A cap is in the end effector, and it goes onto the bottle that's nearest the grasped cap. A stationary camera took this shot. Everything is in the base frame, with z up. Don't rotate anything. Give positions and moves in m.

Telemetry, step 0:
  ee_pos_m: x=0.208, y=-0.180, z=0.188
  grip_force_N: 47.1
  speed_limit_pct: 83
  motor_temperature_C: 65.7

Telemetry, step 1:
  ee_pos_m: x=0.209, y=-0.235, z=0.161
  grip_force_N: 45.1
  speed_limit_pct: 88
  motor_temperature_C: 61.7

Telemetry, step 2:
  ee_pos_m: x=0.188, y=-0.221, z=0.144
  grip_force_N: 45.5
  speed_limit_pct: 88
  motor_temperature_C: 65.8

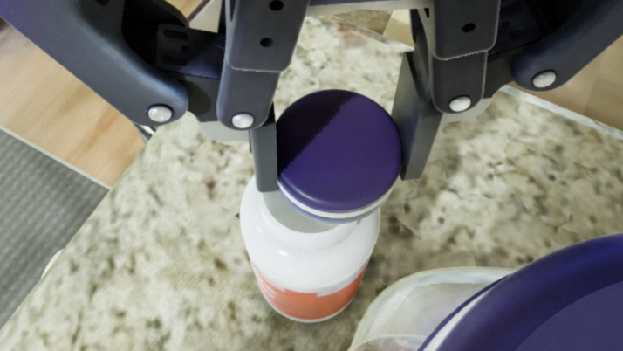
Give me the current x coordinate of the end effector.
0.188
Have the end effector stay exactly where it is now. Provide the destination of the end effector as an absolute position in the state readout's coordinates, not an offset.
x=0.188, y=-0.221, z=0.144
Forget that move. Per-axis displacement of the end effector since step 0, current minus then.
x=-0.020, y=-0.041, z=-0.044
